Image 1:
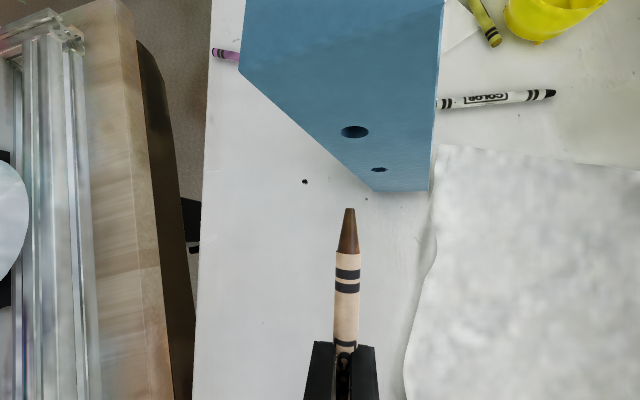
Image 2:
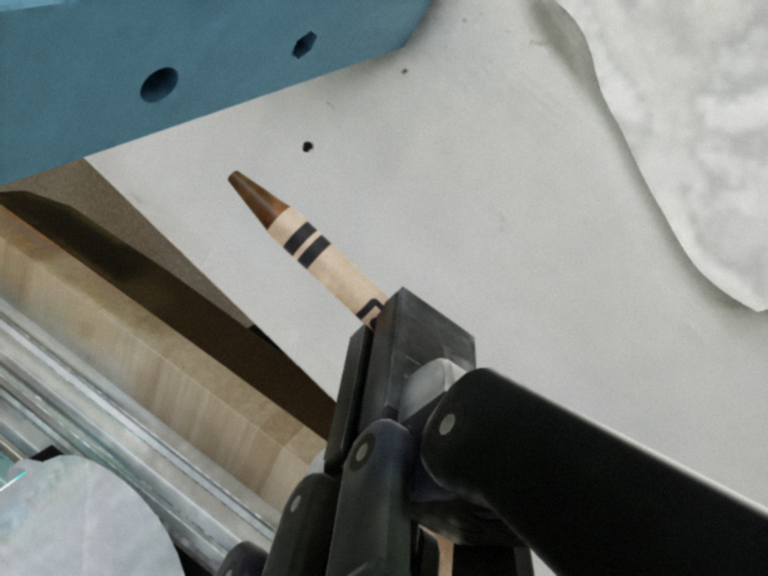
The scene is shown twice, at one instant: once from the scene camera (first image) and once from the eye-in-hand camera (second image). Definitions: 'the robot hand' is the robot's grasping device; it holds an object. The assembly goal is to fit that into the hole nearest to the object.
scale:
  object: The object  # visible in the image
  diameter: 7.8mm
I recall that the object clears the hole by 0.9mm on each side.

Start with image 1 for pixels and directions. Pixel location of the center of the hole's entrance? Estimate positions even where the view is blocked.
(354, 132)
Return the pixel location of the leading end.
(350, 208)
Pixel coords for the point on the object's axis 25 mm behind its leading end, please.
(347, 287)
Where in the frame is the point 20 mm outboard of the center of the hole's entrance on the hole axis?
(352, 190)
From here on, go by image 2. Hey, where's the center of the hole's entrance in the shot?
(159, 85)
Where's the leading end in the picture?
(232, 174)
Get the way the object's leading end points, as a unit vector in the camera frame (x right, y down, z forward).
[-0.73, -0.69, -0.06]
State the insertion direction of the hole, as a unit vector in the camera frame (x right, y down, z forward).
[-0.68, -0.73, 0.05]
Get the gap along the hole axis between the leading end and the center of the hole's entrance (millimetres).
26
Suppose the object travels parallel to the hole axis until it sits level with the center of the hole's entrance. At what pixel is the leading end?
(151, 86)
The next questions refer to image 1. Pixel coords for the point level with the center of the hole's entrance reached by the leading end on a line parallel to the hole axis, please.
(353, 129)
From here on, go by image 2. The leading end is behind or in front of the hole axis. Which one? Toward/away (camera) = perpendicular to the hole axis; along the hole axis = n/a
in front
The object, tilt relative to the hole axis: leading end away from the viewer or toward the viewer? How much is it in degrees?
6° toward
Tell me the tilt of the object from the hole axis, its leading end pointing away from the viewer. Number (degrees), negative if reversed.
-6
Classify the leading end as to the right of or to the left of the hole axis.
left
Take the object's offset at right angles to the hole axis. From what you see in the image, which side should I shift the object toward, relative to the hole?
The right
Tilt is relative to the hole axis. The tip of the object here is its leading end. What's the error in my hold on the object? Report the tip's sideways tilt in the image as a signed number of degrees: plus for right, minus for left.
-4°
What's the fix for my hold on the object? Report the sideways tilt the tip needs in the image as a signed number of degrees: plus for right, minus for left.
4°
